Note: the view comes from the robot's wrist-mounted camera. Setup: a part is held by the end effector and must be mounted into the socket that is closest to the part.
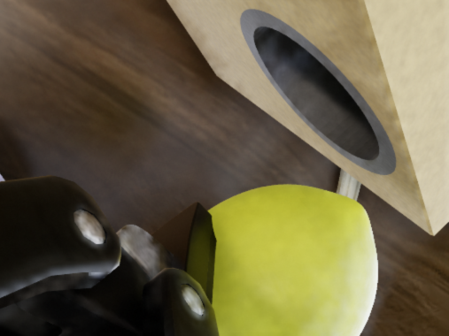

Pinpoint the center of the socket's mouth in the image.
(313, 96)

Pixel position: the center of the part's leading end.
(362, 206)

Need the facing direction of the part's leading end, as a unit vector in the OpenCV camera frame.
[0.74, -0.66, -0.13]

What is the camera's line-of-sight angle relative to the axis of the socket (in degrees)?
74

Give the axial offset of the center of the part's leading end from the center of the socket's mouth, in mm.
15.8

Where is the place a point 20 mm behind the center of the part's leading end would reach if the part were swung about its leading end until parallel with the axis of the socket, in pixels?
(300, 265)

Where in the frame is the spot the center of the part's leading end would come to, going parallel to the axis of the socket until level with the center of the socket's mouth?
(411, 160)

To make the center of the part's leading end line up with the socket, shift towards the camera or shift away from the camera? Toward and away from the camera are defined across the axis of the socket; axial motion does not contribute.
away

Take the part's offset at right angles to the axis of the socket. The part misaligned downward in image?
Yes

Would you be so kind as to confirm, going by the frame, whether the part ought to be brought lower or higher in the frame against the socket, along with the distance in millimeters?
Higher, 28.8 mm

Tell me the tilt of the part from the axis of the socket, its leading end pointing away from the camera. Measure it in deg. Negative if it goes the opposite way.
-11

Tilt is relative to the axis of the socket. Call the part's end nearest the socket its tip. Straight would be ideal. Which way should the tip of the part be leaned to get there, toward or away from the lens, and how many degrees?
Away from the lens, 11°

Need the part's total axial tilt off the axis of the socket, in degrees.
11
